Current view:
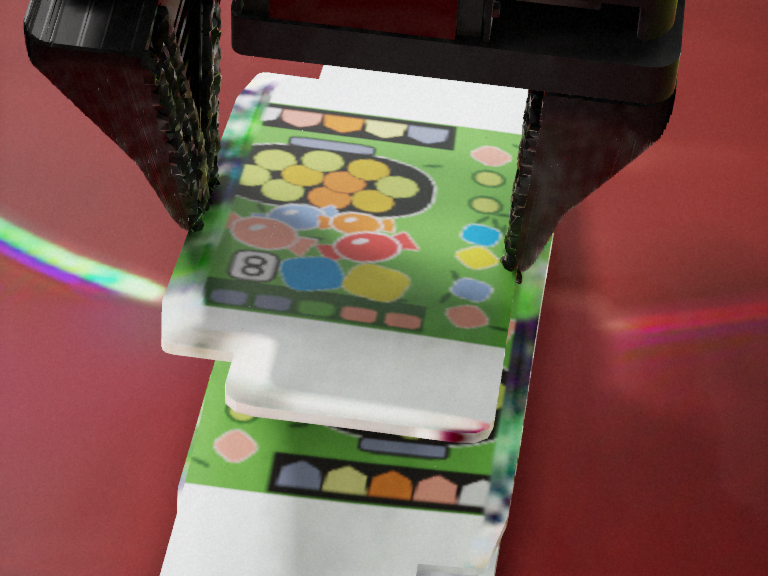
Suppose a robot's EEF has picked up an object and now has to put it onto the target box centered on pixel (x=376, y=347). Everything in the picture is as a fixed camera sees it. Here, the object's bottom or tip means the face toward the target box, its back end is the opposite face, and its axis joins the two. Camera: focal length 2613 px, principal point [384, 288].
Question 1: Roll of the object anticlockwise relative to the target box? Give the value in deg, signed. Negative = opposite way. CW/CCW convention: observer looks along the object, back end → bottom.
+2
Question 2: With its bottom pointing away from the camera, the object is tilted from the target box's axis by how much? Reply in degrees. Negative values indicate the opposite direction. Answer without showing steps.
-12
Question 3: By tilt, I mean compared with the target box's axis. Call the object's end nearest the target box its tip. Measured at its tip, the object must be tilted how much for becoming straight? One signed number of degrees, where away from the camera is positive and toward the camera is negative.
+12°
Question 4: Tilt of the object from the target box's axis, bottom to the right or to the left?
Left
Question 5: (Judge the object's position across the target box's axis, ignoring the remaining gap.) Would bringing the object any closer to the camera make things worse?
No
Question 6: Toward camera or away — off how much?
6.3 mm away from the camera.
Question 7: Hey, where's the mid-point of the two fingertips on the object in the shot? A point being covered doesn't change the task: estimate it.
[358, 231]
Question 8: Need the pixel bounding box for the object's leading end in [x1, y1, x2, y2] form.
[161, 59, 535, 440]
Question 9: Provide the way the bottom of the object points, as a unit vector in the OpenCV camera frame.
[-0.08, 0.84, 0.53]
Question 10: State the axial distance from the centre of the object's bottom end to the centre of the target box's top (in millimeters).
27.3
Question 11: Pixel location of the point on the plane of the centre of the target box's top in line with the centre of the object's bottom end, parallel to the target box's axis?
[365, 324]
